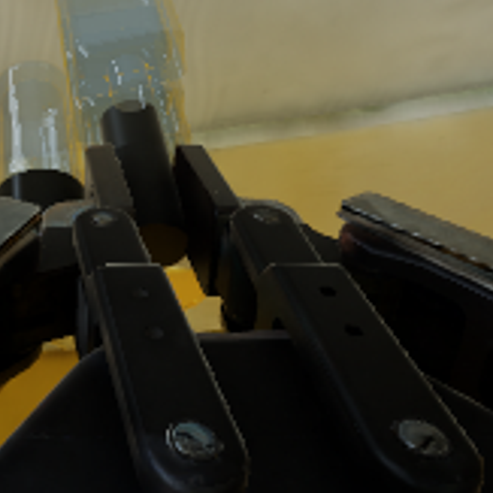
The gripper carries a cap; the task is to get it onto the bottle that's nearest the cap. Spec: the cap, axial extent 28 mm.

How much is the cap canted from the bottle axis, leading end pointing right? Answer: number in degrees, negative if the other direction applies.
1
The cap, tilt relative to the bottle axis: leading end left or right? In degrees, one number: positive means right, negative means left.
1
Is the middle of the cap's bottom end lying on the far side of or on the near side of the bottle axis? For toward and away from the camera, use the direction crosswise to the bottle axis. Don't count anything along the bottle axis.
far side
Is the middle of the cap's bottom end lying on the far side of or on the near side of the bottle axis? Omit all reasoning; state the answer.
far side
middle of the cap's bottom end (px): [135, 168]
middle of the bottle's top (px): [132, 95]
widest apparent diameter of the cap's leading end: 71 px
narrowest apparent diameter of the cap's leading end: 48 px
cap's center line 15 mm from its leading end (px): [143, 210]
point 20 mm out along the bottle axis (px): [143, 145]
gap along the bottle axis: 21.8 mm
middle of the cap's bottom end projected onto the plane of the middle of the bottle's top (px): [123, 113]
